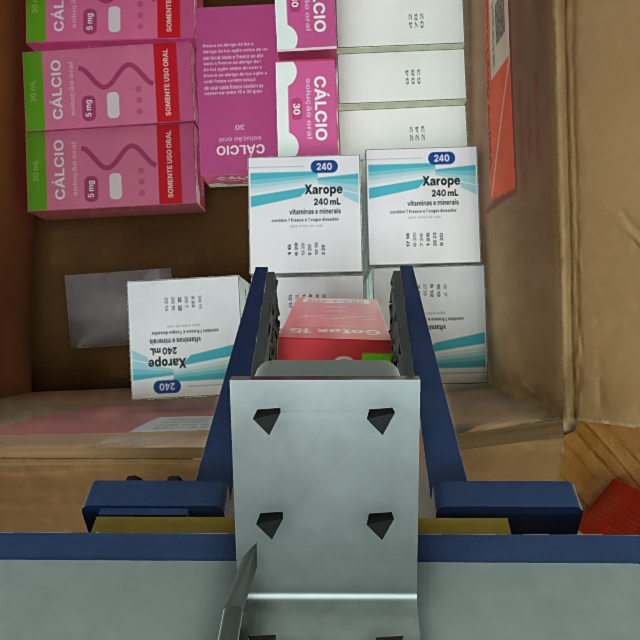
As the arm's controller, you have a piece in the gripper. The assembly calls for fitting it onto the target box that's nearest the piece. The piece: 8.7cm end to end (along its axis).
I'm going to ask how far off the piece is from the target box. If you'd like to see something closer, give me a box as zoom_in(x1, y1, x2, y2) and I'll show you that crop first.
zoom_in(130, 180, 460, 510)
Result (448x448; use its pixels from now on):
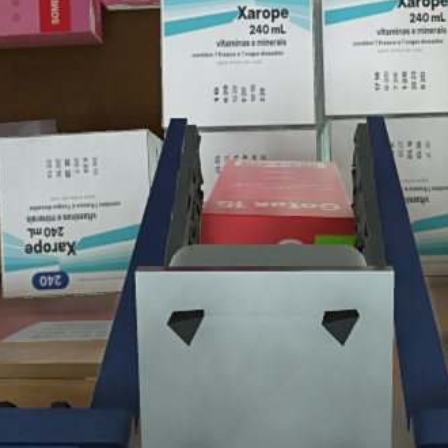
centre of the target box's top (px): (242, 210)
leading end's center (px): (278, 224)
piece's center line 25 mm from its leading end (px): (278, 242)
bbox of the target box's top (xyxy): [163, 127, 322, 294]
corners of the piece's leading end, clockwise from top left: (225, 158), (335, 161), (331, 288), (223, 285)
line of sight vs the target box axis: 2°

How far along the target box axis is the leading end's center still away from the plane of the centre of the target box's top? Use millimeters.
Can't tell exactly from nearly end-on: roughly 62 to 102 mm. A look from the side would settle it.
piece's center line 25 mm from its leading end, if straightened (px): (279, 223)
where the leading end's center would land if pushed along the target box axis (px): (278, 225)

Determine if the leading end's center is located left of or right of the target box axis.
right

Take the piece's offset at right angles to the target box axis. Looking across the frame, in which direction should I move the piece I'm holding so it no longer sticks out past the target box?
To the left.

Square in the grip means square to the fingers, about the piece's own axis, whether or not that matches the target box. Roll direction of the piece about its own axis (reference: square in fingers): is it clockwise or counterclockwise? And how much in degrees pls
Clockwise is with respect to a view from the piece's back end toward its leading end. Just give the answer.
clockwise, 2°

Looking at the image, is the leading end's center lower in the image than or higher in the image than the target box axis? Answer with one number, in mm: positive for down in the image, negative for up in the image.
6.0

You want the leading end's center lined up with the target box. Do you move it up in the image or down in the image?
up

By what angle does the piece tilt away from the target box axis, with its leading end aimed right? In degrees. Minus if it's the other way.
1

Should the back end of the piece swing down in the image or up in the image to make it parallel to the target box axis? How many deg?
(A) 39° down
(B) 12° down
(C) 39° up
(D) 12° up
D

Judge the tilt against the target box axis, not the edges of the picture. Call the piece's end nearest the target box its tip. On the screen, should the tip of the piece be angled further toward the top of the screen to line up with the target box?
No
